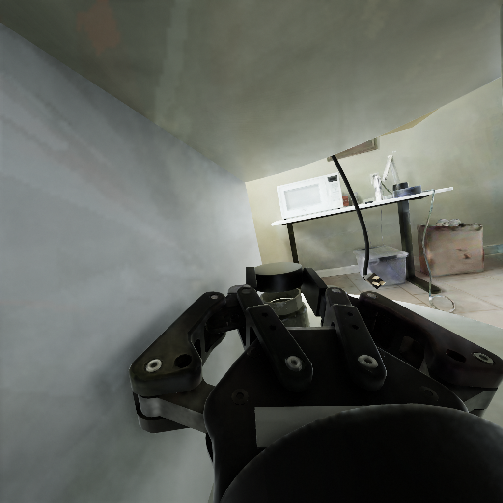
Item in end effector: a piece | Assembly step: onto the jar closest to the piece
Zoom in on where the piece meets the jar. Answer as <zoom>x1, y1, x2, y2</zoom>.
<zoom>230, 250, 330, 350</zoom>
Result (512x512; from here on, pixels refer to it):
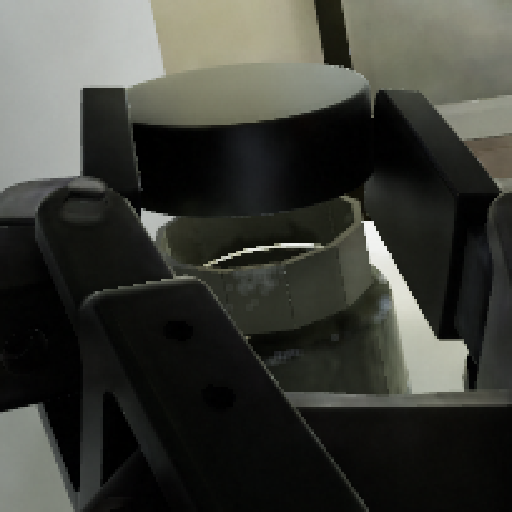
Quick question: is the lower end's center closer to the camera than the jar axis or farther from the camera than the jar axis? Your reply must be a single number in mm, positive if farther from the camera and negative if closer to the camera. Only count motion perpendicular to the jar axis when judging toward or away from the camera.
-9.9
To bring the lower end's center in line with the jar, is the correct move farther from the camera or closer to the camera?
Farther
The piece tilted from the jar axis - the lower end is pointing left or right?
Left
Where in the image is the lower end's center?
(242,173)
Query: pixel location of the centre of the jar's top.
(255,225)
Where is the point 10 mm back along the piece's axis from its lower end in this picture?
(235,116)
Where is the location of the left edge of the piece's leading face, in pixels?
(112,186)
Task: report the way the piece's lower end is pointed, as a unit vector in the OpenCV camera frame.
[0.13, 0.98, 0.14]
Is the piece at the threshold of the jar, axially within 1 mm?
No
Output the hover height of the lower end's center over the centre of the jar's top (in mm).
13.2 mm
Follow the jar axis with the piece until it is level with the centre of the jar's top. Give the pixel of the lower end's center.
(256,247)
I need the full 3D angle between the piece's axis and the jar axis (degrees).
4 degrees
